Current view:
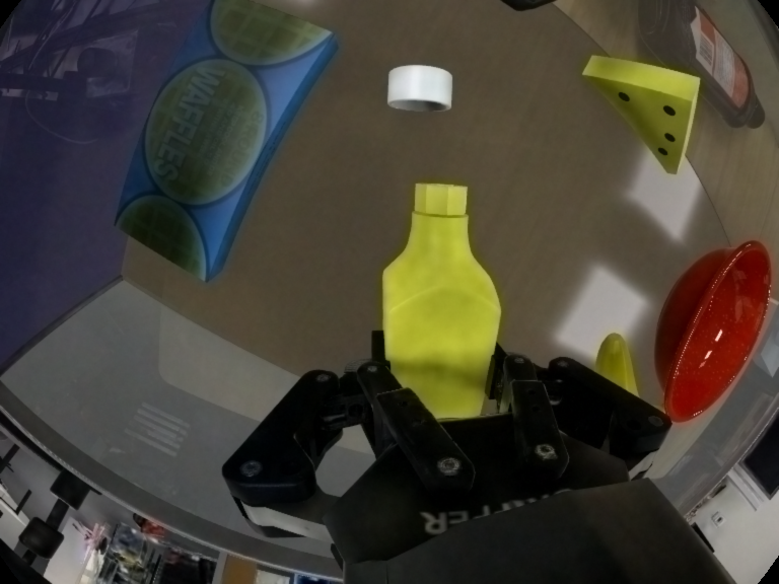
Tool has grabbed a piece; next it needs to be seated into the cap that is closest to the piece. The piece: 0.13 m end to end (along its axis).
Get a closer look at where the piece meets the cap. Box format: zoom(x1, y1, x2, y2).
zoom(200, 30, 540, 370)
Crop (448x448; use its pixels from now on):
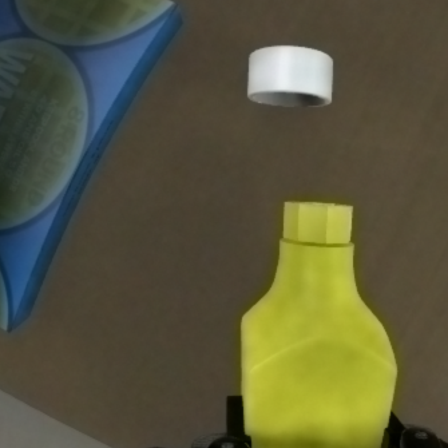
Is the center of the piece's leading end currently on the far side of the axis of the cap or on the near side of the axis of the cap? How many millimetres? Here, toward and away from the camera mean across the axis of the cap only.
Unclear from this view: probably between 13.0 mm to the near side and 2.0 mm to the near side. I'd look again from closer, or from another side.
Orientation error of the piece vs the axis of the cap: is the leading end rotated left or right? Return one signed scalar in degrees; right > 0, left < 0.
-1
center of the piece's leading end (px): x=319, y=203
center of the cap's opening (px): x=289, y=99
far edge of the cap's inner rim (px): x=290, y=105
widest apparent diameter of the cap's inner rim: 74 px
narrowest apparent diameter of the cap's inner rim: 13 px
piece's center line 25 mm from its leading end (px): x=315, y=280
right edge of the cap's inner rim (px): x=326, y=101
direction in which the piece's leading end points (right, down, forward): [0.02, -0.93, -0.37]
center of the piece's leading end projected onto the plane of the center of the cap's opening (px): x=323, y=98
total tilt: 1°
